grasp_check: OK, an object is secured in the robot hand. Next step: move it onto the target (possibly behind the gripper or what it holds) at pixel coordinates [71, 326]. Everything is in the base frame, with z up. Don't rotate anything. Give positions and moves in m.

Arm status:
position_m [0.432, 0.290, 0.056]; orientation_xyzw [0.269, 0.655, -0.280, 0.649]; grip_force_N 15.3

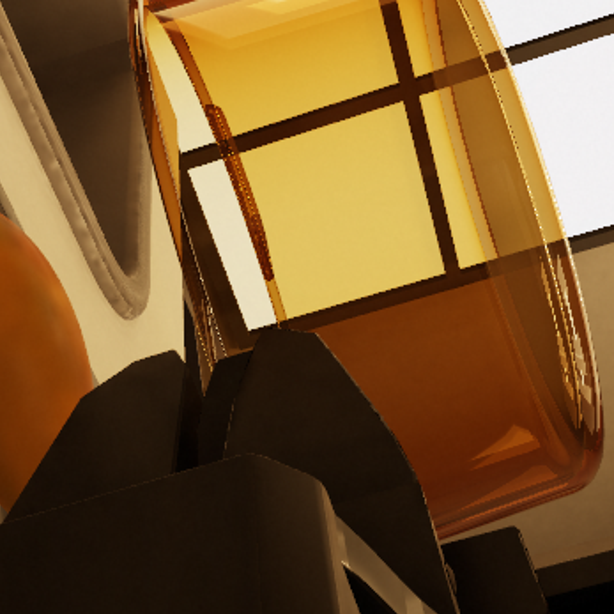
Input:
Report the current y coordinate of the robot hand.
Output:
0.290 m

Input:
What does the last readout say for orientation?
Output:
[0.269, 0.655, -0.280, 0.649]

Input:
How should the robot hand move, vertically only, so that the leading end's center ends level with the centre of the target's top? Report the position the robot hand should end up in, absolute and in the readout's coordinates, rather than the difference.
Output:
[0.432, 0.290, 0.031]

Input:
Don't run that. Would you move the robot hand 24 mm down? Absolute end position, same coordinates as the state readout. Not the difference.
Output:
[0.432, 0.290, 0.032]
